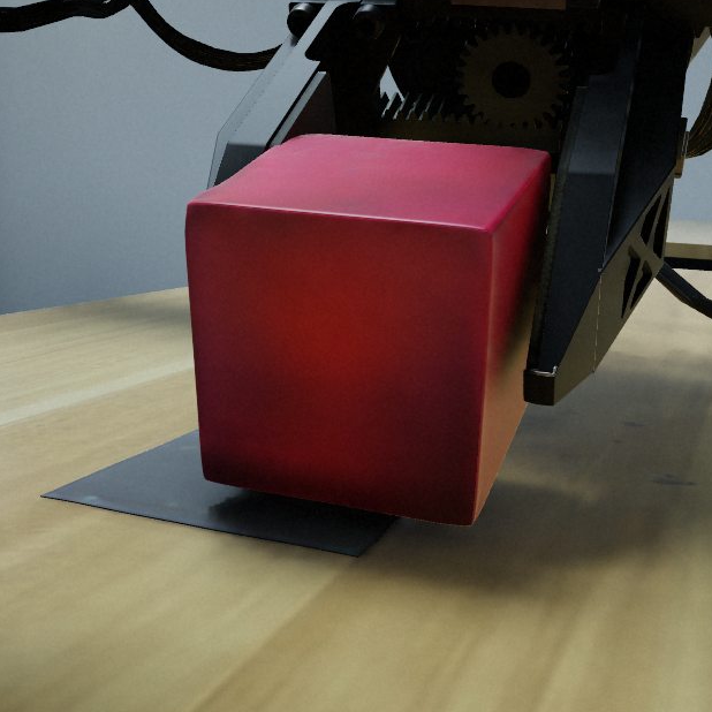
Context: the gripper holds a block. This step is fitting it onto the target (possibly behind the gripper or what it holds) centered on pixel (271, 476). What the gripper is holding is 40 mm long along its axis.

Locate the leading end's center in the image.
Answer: [376, 439]
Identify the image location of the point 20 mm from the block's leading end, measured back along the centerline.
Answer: [376, 314]
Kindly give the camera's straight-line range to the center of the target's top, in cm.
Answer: 16.2 cm
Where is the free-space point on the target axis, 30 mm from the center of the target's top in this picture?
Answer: [278, 284]
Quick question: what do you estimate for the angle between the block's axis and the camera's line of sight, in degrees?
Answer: 61
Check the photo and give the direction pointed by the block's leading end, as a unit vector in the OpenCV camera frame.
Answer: [0.02, 0.87, 0.49]
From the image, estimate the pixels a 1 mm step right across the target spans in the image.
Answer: 6.4
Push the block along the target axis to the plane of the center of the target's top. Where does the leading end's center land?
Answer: [372, 491]
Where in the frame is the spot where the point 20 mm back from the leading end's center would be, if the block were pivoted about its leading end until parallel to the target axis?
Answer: [384, 305]
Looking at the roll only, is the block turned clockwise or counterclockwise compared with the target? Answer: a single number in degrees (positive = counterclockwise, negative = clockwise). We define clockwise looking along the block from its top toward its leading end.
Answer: 1
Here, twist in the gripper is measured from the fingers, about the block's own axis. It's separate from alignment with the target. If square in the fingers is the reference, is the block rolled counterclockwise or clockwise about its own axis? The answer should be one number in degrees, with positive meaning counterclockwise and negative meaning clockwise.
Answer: 0
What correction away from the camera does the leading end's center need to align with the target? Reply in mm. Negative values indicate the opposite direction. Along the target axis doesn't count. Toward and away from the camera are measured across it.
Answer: 6
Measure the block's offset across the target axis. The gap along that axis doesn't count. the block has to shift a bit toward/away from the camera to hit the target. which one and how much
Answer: away, 6 mm
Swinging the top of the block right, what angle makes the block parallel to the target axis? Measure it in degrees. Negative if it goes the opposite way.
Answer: 4
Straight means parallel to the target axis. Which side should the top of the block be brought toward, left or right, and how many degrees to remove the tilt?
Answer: Right, 4°
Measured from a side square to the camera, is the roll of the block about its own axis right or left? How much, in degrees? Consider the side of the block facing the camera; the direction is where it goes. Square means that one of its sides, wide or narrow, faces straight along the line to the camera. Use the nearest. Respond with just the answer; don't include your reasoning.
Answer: 18 degrees left
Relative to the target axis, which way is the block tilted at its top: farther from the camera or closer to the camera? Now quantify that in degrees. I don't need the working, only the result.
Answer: 15 degrees closer
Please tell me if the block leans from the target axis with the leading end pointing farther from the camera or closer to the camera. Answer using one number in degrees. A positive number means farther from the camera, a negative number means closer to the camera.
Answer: 15
